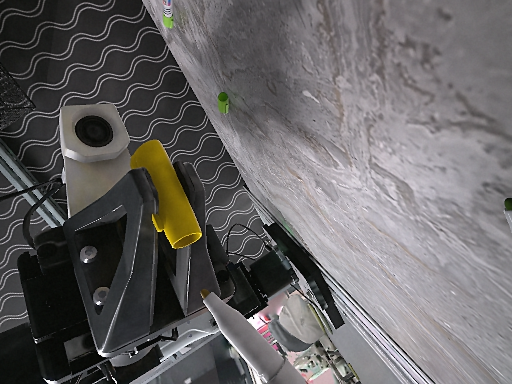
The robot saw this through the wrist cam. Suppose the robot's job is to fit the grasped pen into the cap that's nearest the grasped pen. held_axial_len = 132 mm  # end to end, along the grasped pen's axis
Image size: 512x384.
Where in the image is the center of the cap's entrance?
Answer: (187, 240)
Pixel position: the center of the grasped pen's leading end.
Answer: (201, 289)
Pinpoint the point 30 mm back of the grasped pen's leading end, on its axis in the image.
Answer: (268, 364)
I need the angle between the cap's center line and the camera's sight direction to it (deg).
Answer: 72°
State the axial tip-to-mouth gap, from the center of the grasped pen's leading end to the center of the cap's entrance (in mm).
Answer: 17.6 mm
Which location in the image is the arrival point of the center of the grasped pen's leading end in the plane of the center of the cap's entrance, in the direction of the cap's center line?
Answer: (180, 241)
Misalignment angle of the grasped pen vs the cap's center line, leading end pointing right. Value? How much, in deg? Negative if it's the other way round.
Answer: -17
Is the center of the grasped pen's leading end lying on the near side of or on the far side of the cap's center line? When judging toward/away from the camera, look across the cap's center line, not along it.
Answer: near side
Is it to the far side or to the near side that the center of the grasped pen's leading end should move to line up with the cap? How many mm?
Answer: far side, 2.8 mm
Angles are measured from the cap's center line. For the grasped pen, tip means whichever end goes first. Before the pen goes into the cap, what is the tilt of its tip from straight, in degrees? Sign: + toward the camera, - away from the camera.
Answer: +7°
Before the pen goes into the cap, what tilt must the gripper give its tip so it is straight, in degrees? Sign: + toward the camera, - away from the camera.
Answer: -7°
